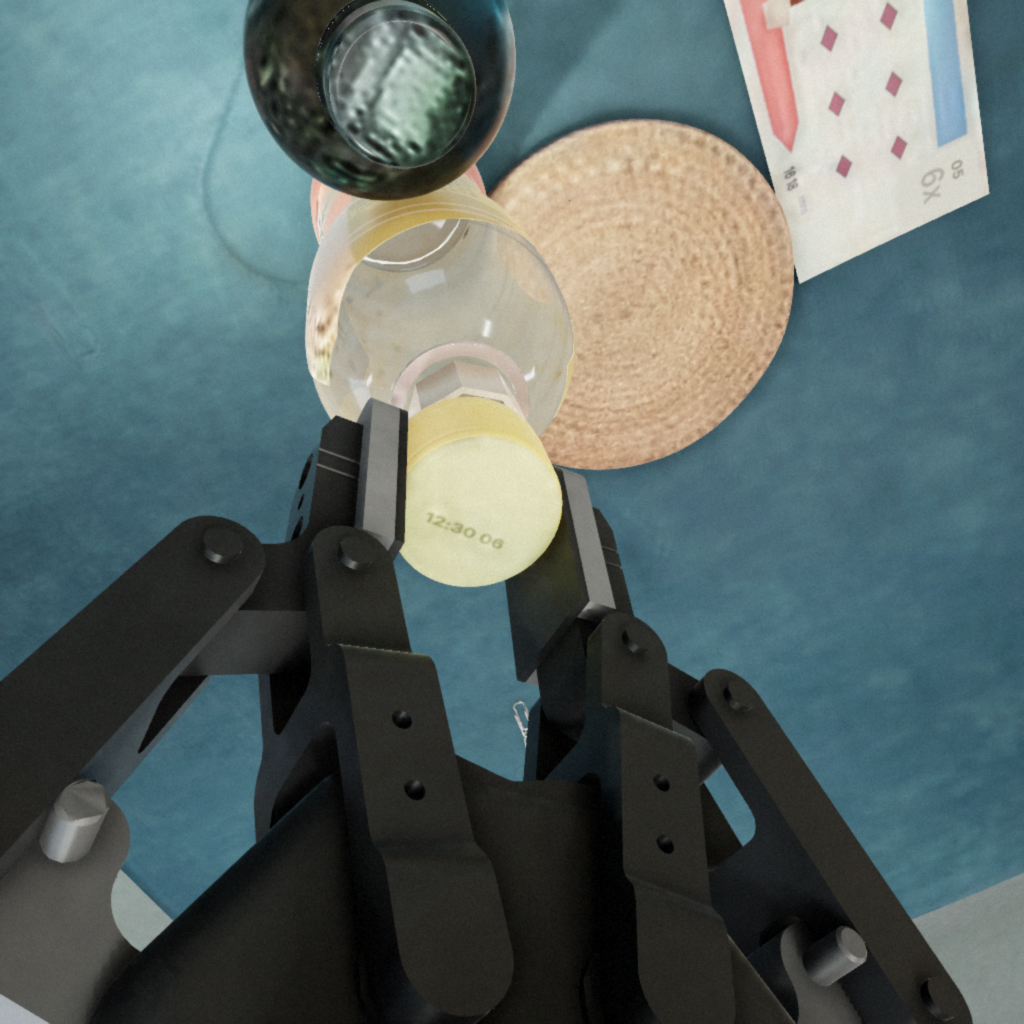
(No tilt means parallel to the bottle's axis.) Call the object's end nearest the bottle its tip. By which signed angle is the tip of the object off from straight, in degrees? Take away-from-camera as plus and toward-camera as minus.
+2.5°
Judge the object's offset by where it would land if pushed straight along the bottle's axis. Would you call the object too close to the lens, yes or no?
Yes
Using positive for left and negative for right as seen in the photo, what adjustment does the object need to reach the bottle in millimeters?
-3.0 mm
